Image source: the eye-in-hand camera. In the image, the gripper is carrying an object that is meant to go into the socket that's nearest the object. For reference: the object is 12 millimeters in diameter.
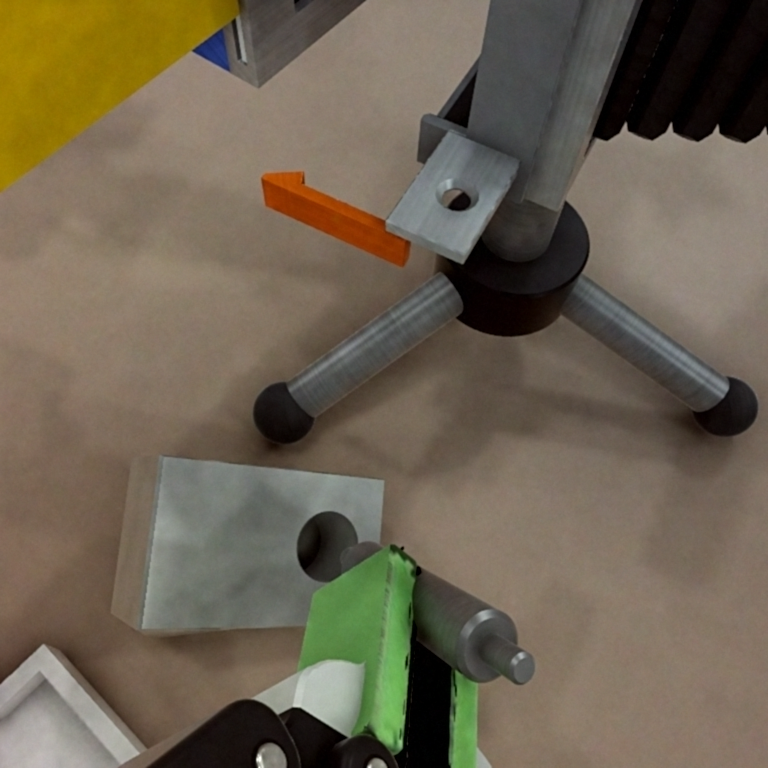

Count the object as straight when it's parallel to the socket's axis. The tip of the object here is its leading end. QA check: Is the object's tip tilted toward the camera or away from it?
The tip is tilted 6° away from the camera.
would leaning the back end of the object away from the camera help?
yes
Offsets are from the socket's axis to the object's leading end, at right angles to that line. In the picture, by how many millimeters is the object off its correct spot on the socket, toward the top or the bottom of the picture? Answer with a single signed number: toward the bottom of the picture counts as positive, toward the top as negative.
+1.6 mm
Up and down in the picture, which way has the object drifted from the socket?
Down
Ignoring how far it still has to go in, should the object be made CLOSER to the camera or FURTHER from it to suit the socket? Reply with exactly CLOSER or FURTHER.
FURTHER
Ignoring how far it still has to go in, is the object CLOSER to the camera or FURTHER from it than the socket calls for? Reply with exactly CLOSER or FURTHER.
CLOSER
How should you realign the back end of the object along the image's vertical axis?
Tilt it up
